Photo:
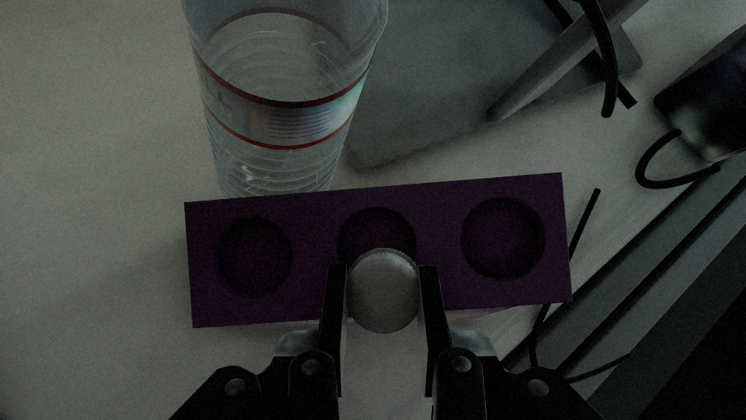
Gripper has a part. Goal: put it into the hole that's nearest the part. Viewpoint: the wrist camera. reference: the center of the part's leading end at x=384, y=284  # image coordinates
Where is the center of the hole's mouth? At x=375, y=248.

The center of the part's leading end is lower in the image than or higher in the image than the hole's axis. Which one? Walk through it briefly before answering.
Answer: Leading end at x=384, y=284, hole at x=375, y=248
Gap along the axis ≈ 15.1 mm
Pushed straight in, it lands at x=384, y=279
Its miss has a component of 31.5 px down in the image
Scale that way ≈ 2.56 px/mm
Offset = 31.5 / 2.56 = 12.3 mm
=> Lower
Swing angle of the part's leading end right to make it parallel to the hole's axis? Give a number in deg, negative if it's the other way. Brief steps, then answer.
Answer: Leading end at x=384, y=284
10 mm back along its center line: x=383, y=292
If it were straight, that would be at x=383, y=288
The difference has a component of 0.0 px left
At about 2.94 px/mm, that's 0.0 / 2.94 = 0.0 mm
Its rear end leans asin(0.0 / 10) = 0° that way
=> 0
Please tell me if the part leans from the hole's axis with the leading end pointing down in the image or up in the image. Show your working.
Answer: Leading end at x=384, y=284
10 mm back along its center line: x=383, y=292
If it were straight, that would be at x=383, y=288
The difference has a component of 3.3 px down in the image
At about 2.95 px/mm, that's 3.3 / 2.95 = 1.1 mm
Its rear end leans asin(1.1 / 10) = 6° that way, so its leading end points up in the image
=> Up
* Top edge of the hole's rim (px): x=375, y=206
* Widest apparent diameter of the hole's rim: 84 px
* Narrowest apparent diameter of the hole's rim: 84 px
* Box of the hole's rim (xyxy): [333, 206, 418, 290]
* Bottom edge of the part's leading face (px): x=384, y=321
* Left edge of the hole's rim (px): x=333, y=248
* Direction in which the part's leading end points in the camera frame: [0.04, -0.10, 0.99]
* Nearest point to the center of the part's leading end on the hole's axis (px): x=374, y=250
